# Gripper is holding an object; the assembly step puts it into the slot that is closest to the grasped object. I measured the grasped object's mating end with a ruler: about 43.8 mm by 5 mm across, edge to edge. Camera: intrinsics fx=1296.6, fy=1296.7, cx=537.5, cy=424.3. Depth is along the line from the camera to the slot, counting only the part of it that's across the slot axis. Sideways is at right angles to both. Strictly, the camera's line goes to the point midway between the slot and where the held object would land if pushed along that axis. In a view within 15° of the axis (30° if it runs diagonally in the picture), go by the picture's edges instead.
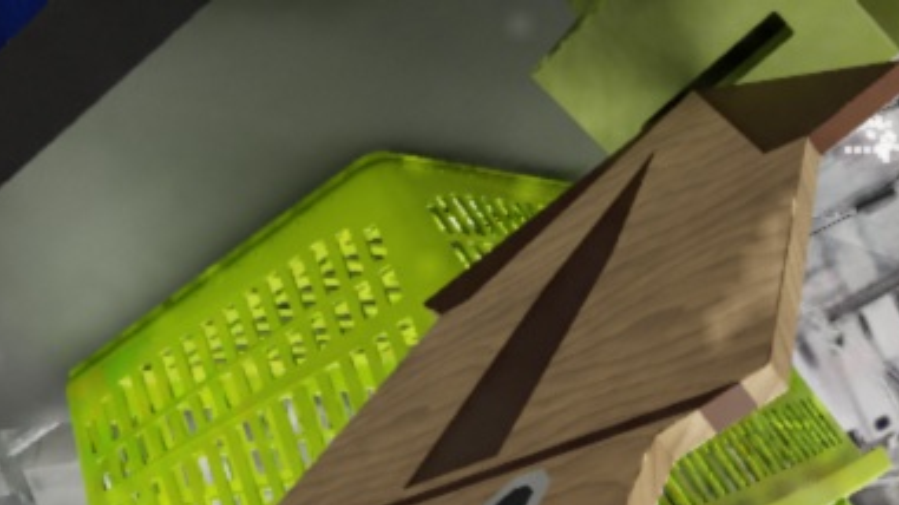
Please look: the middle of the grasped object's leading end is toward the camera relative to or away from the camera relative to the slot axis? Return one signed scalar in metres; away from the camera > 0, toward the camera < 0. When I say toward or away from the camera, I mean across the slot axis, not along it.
0.004
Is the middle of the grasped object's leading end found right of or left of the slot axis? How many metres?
0.001 m left
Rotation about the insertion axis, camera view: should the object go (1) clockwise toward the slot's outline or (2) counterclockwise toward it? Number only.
2
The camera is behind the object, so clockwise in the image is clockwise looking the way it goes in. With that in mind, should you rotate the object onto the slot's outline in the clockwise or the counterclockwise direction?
Rotate it in the counterclockwise direction.
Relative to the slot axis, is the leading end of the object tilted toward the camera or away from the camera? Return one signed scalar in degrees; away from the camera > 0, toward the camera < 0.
-1.6
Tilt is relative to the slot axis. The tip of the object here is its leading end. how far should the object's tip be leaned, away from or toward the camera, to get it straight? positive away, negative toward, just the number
+1.6°
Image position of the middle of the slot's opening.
[712, 83]
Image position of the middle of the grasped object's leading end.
[699, 99]
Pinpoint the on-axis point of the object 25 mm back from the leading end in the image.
[662, 157]
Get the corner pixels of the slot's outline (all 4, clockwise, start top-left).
[637, 128], [774, 10], [795, 33], [657, 148]
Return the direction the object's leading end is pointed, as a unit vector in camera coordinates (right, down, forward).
[0.39, -0.66, 0.64]
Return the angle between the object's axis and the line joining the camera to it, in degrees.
34.4
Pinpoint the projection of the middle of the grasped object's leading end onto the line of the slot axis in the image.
[709, 87]
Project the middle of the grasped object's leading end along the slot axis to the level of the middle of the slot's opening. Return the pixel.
[702, 94]
